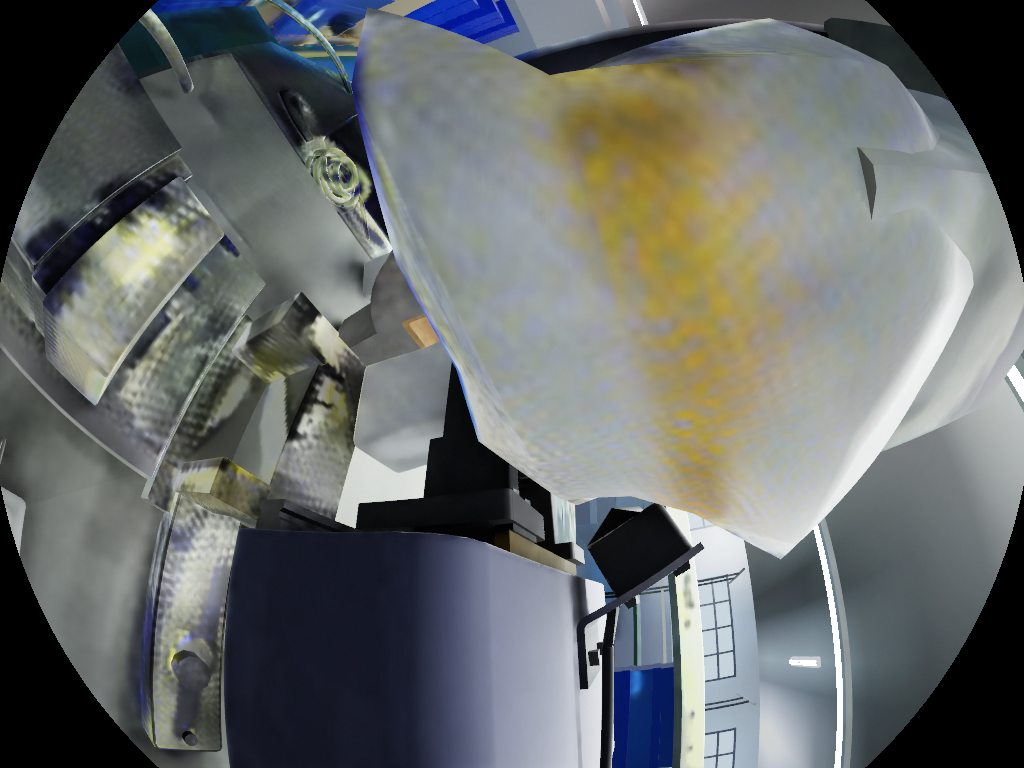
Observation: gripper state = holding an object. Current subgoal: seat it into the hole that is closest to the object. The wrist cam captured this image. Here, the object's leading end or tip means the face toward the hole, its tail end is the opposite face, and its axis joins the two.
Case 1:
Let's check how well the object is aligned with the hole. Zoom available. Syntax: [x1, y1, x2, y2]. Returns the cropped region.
[310, 120, 700, 510]
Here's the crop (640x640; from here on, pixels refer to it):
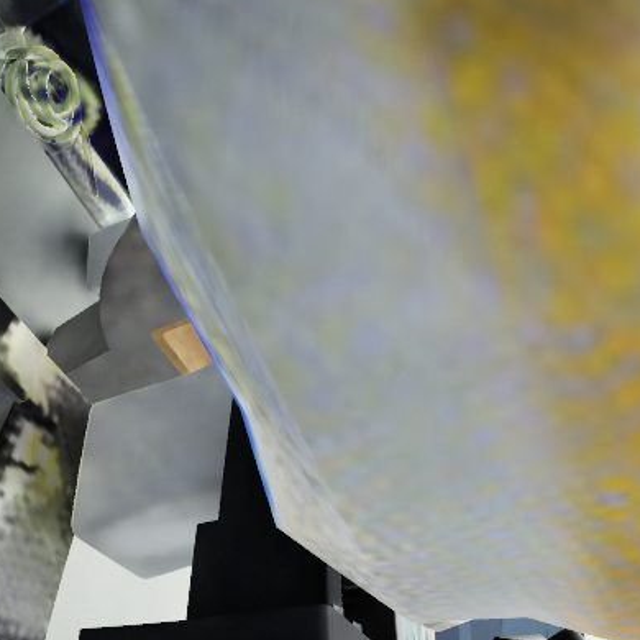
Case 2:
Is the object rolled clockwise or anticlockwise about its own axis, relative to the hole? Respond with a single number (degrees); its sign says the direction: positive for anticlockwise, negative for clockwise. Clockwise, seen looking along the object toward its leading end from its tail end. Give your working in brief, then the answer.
Across its leading end, its midline runs from (123,432) to (326,362)
Matched to the hole, that would run from (126,434) to (324,359)
So it's rolled about 3° clockwise
=> -3
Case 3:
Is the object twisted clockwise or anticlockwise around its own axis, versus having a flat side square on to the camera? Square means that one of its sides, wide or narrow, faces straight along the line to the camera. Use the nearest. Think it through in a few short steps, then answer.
Across its leading end, its midline runs from (123,432) to (326,362)
Square to the camera, that would run from (103,396) to (331,402)
So it's rolled about 29° anticlockwise
=> Anticlockwise
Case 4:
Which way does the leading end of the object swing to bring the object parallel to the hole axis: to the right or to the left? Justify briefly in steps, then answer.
Leading end at (217,399)
30 mm back along its center line: (215,494)
If it were straight, that would be at (196,492)
The difference has a component of 19.8 px to the right
At about 4.17 px/mm, that's 19.8 / 4.17 = 4.7 mm
Its tail end leans asin(4.7 / 30) = 9° that way, so its leading end points to the left
=> Right
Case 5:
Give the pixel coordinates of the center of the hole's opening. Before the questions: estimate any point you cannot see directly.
(279,343)
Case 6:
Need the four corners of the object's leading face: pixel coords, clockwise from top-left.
(90,400), (303,321), (346,398), (153,459)
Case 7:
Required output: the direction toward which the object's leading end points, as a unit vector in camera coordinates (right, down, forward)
[-0.10, -0.79, 0.60]
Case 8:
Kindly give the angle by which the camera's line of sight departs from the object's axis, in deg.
49 degrees
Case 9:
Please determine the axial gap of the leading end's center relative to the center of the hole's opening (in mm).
22.6 mm
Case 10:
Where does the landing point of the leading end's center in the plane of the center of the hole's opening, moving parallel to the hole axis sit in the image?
(231,342)
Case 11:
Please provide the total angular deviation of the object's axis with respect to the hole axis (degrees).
9 degrees
